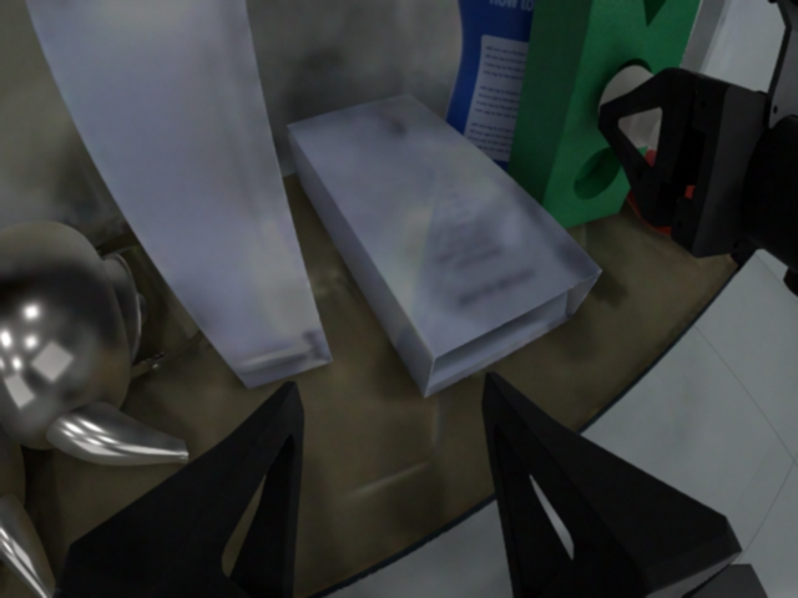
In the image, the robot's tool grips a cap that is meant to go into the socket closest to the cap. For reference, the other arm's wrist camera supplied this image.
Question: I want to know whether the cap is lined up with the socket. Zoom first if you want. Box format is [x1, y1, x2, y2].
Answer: [560, 30, 690, 160]
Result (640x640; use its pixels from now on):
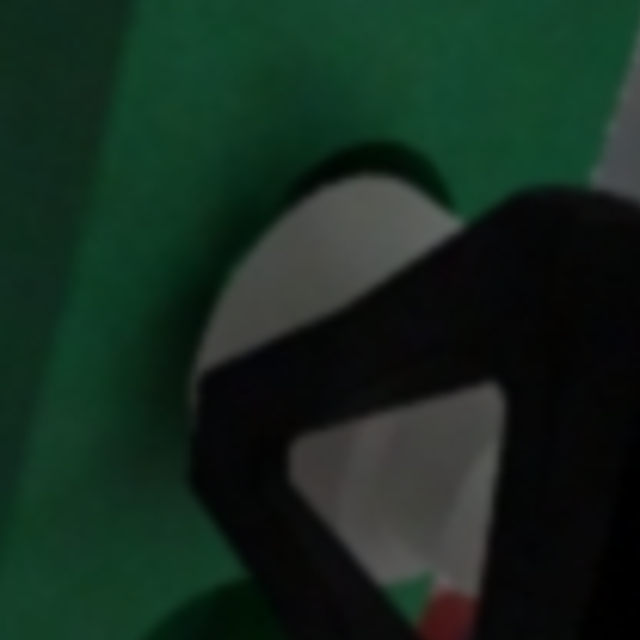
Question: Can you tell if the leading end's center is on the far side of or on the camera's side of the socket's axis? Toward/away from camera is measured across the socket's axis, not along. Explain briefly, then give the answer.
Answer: Leading end at [323, 345], socket at [335, 308]
Gap along the axis ≈ 6.7 mm
Pushed straight in, it lands at [286, 318]
Its miss has a component of 35.7 px towards the camera
Scale that way ≈ 4.62 px/mm
Offset = 35.7 / 4.62 = 7.7 mm
Answer: Camera's side
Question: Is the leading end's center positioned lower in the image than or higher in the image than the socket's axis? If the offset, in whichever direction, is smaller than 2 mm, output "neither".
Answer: Lower
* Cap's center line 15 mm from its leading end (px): [408, 411]
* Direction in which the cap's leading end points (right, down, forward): [-0.34, -0.77, 0.53]
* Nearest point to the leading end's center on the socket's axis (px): [371, 335]
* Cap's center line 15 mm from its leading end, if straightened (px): [409, 411]
